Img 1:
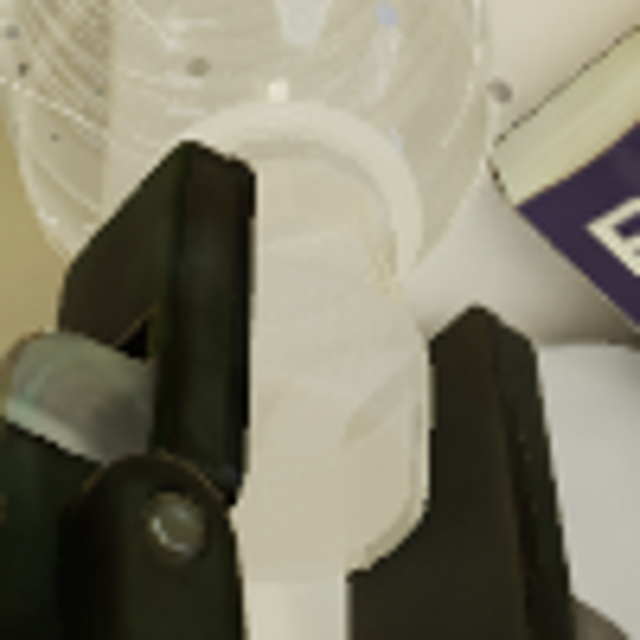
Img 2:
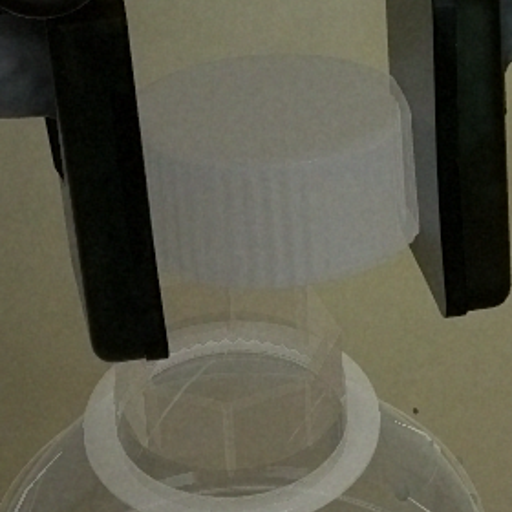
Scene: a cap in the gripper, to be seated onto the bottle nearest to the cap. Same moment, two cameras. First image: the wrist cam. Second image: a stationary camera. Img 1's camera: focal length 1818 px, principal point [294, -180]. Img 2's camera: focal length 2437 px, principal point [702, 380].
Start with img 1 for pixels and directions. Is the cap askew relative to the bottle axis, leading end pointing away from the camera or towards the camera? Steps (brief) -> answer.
Leading end at [272, 365]
10 mm back along its center line: [265, 455]
If it were straight, that would be at [283, 438]
The difference has a component of 16.5 px away from the camera
At about 9.14 px/mm, that's 16.5 / 9.14 = 1.8 mm
Its tail end leans asin(1.8 / 10) = 10° that way, so its leading end points towards the camera
So: Towards
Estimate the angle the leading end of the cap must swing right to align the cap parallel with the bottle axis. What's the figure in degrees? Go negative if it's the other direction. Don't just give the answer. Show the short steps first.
Leading end at [272, 365]
10 mm back along its center line: [265, 455]
If it were straight, that would be at [283, 438]
The difference has a component of 20.5 px left
At about 11.43 px/mm, that's 20.5 / 11.43 = 1.8 mm
Its tail end leans asin(1.8 / 10) = 10° that way, so its leading end points right
So: -10
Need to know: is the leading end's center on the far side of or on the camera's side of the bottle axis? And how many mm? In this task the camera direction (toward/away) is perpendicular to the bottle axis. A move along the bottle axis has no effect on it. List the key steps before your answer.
Img 1: leading end at [272, 365], bottle at [287, 304]
Img 2: leading end at [278, 225], bottle at [227, 333]
Let g be the gap along the axis, d the offset away from img 1's camera, and s the offset to the right in img 1
s ≈ -2.2 mm
In img 1 it looks 5.1 mm out along the axis: 0.6 g + 0.8 d + 0.01 s = 5.1
In img 2 it looks 5.7 mm across the axis (right is positive): -0.78 d - 0.63 s = 5.7
Solving: g = 15.9 mm, d = -5.5 mm
So: 5.5 mm to the camera's side
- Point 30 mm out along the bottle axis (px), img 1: [320, 516]
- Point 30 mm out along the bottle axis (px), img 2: [213, 107]
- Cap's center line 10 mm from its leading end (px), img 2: [271, 134]
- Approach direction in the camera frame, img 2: [-0.09, 0.72, 0.68]
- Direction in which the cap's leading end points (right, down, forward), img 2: [-0.01, 0.87, 0.49]
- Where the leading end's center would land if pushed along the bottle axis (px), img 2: [283, 341]
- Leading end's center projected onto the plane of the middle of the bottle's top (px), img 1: [258, 263]
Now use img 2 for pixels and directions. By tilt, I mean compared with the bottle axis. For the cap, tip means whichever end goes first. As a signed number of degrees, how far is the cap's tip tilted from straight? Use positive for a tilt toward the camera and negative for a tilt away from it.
+15°
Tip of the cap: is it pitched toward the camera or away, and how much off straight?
Toward, 15°
